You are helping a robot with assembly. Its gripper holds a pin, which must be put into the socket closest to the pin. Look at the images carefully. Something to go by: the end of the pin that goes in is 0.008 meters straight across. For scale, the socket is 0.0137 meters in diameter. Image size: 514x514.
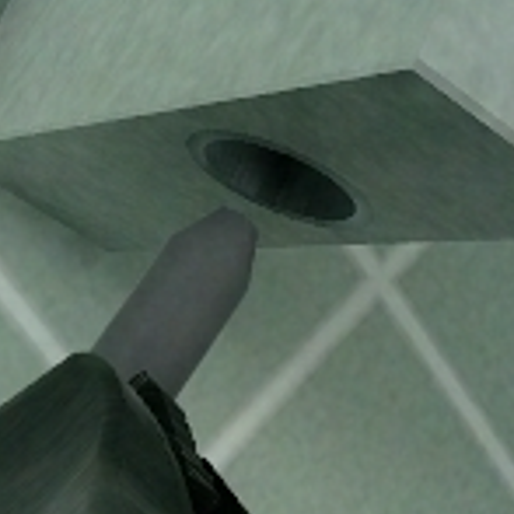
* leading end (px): (237, 221)
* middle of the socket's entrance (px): (279, 181)
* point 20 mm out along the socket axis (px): (184, 395)
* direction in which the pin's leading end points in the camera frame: [0.53, -0.76, 0.38]
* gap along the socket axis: 0.4 cm
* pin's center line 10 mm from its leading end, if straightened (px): (191, 327)
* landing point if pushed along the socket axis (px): (257, 178)

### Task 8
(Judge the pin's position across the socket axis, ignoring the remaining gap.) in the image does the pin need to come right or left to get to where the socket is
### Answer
right

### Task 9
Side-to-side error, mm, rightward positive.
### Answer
-2 mm

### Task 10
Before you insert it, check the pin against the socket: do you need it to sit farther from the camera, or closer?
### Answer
Closer

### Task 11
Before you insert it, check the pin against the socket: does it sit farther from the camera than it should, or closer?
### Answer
Farther

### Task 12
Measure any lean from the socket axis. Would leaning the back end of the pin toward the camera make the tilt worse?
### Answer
Yes

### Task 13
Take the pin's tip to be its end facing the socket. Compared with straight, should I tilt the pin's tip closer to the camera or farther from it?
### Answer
Closer to the camera.
